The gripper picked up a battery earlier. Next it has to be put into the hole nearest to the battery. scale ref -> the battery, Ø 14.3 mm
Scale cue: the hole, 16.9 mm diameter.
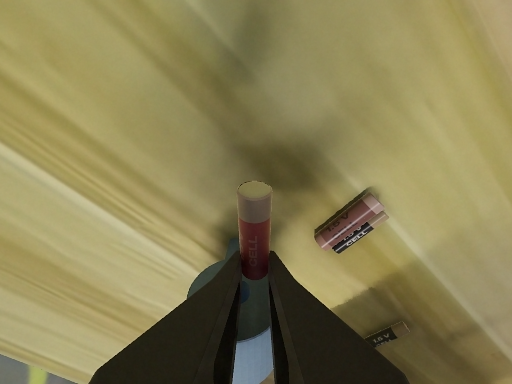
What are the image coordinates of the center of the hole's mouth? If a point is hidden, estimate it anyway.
(235, 291)
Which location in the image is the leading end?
(254, 270)
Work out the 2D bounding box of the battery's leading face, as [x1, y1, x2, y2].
[241, 259, 268, 282]
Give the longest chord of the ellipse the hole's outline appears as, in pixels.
30
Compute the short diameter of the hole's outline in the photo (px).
25
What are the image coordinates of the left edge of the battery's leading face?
(241, 271)
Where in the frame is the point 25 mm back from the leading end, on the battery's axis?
(254, 235)
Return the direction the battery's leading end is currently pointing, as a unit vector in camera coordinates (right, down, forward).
[0.00, 0.84, 0.54]
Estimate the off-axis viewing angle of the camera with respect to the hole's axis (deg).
39.0
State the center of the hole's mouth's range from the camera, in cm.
13.9 cm
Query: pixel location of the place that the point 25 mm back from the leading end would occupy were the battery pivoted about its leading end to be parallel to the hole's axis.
(254, 231)
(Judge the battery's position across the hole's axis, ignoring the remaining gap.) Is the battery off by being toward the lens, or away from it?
Toward the lens, 3 mm.
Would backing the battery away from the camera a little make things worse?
No
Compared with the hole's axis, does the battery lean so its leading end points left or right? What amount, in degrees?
0.3° right
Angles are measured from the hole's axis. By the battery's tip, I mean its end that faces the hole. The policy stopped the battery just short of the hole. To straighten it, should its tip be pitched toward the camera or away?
Its tip should be pitched toward the camera.
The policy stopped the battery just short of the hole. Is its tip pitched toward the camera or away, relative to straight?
Its tip is pitched away from the camera.
